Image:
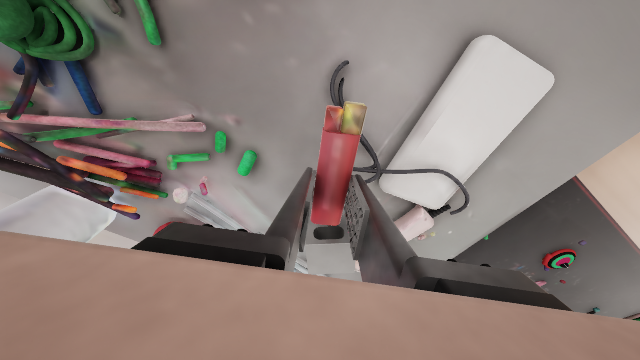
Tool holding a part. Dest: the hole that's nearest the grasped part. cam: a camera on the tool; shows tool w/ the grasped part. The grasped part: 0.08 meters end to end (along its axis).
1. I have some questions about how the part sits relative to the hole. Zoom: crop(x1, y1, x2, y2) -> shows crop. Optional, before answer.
crop(220, 120, 390, 290)
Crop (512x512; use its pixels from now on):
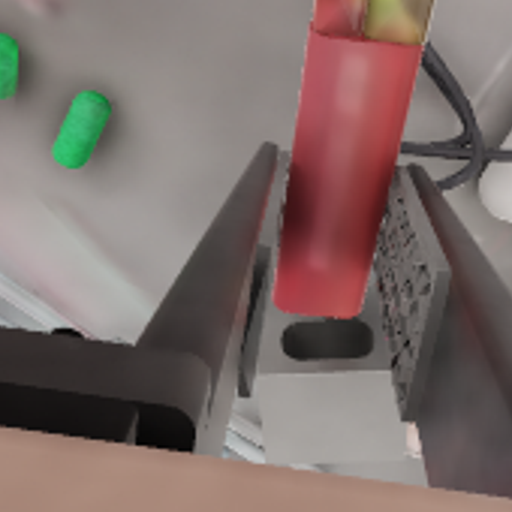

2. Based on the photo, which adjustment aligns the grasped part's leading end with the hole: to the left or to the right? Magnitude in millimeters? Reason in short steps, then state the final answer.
Leading end at (316,302), hole at (327,339)
Gap along the axis ≈ 16.8 mm
Pushed straight in, it lands at (318,354)
Its miss has a component of 9.9 px to the left
Scale that way ≈ 3.99 px/mm
Offset = 9.9 / 3.99 = 2.5 mm
Final answer: Right, 2.5 mm

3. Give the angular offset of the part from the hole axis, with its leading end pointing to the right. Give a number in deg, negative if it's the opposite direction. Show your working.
Leading end at (316,302)
50 mm back along its center line: (352,108)
If it were straight, that would be at (311,106)
The difference has a component of 41.3 px to the right
At about 5.2 px/mm, that's 41.3 / 5.2 = 7.9 mm
Its tail end leans asin(7.9 / 50) = 9° that way, so its leading end points to the left
Final answer: -9

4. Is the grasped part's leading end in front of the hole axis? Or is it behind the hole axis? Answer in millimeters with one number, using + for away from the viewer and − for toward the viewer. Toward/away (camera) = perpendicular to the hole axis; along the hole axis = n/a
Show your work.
Leading end at (316,302), hole at (327,339)
Gap along the axis ≈ 16.8 mm
Pushed straight in, it lands at (318,354)
Its miss has a component of 14.5 px toward the viewer
Scale that way ≈ 2.96 px/mm
Offset = 14.5 / 2.96 = 4.9 mm
Final answer: -4.9

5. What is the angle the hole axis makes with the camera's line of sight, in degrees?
45°

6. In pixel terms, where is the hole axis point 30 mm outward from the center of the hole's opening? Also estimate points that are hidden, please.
(326,244)

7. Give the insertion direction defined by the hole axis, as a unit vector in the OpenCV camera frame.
[0.03, 0.86, 0.52]

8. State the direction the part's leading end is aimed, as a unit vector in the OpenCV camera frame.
[-0.13, 0.85, 0.51]

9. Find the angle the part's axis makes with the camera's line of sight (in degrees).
48°

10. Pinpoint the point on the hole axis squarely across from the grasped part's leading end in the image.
(326,288)

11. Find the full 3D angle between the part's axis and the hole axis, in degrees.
9°
